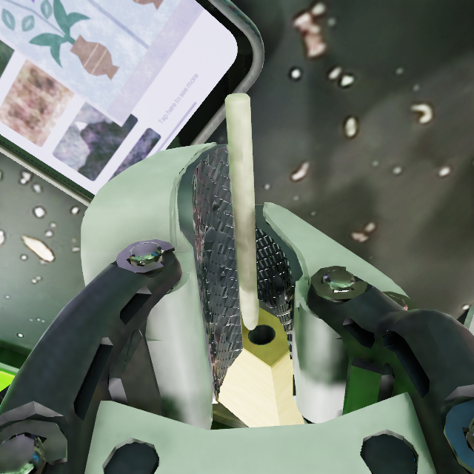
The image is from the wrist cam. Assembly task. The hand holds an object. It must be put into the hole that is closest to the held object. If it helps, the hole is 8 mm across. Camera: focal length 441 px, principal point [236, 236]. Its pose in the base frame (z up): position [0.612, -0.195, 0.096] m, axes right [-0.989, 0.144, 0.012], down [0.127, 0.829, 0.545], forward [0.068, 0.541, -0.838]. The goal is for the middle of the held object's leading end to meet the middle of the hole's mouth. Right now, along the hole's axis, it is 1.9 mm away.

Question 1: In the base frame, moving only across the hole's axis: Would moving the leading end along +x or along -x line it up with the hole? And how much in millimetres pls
3 mm -x
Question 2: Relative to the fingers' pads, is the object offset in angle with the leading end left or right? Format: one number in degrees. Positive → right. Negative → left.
0.2
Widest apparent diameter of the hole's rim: 26 px
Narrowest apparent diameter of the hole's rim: 19 px
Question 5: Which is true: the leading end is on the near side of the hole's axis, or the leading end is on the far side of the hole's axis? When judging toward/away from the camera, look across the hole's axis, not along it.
Far side
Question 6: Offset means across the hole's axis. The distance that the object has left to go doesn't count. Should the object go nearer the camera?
Yes
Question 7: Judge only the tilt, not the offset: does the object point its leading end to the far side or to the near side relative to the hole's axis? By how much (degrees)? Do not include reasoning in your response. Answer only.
2.3° to the near side
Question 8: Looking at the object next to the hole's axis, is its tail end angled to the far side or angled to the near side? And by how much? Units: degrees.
2.3° to the far side
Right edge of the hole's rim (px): [274, 332]
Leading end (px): [251, 327]
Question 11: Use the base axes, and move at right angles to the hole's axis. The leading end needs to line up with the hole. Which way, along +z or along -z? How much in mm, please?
2 mm +z
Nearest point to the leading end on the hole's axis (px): [261, 330]
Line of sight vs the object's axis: 47.9°
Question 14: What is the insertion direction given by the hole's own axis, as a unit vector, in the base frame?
[0.00, 1.00, 0.00]
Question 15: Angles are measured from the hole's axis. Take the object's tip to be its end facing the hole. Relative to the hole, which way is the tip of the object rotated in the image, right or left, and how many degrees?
Left, 4.8 degrees
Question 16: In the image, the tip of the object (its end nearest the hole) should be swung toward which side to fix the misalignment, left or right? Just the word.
right
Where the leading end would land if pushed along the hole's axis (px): [251, 332]
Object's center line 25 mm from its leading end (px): [247, 262]
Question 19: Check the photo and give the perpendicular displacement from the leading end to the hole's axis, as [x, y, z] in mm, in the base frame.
[-3.1, 0.0, 1.6]
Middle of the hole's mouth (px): [261, 334]
